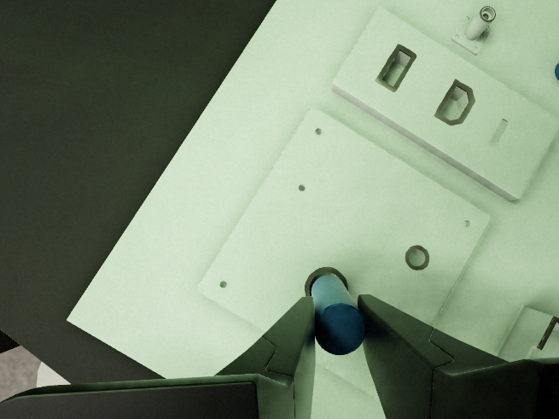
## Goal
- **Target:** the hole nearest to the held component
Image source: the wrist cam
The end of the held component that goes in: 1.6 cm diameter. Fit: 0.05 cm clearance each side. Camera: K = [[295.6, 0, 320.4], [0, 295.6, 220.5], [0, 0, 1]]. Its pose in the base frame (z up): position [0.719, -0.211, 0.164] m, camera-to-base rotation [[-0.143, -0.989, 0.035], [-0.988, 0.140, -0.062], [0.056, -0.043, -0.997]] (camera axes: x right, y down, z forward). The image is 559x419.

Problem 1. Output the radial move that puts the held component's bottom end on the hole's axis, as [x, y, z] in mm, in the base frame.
[-0.5, 0.4, 0.0]

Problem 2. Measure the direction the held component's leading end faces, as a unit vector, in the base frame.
[0.03, -0.01, -1.00]

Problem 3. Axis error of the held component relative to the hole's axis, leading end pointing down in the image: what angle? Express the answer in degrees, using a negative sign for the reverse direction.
-2.0

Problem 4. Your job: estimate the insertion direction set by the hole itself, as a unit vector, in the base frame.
[0.00, 0.00, -1.00]

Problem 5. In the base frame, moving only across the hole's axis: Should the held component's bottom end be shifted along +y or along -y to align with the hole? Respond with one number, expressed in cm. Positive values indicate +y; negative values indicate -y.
0.04
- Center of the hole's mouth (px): (326, 289)
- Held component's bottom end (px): (328, 291)
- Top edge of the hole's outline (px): (326, 272)
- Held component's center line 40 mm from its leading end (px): (337, 319)
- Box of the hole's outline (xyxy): [309, 272, 343, 306]
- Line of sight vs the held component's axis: 13.6°

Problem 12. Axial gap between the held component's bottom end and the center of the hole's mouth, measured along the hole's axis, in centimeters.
Can't tell exactly from nearly end-on: roughly 0.00 to 1.10 cm. A side view would help.
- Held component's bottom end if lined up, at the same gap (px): (327, 292)
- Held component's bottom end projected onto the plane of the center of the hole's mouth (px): (326, 288)
